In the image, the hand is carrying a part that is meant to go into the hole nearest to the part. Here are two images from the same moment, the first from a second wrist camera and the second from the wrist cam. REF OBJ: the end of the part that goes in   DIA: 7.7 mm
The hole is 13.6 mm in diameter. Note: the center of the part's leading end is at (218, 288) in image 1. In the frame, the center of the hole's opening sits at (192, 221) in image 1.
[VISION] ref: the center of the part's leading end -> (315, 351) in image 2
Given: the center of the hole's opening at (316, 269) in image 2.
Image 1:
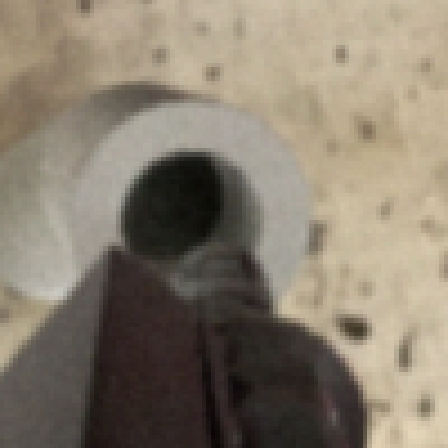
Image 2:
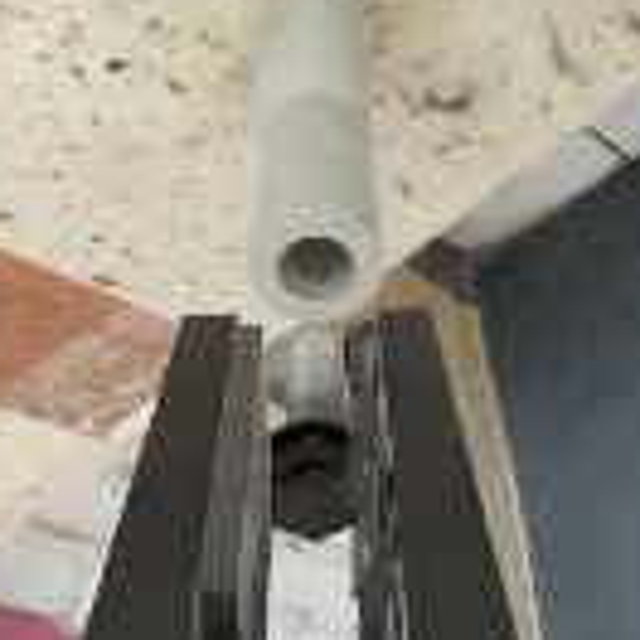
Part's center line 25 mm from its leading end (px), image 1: (239, 399)
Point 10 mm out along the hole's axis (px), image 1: (208, 234)
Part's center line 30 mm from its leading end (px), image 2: (314, 469)
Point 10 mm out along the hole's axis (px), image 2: (316, 305)
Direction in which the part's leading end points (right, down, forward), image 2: [0.00, -0.38, 0.93]
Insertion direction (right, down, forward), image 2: [-0.01, -0.54, 0.84]
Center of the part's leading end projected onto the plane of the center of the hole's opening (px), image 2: (314, 255)
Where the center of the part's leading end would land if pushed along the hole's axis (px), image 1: (174, 247)
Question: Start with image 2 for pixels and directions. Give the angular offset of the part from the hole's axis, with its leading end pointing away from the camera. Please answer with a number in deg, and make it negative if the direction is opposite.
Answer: 10
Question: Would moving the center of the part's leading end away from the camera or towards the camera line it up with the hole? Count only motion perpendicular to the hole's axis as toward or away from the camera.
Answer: Away
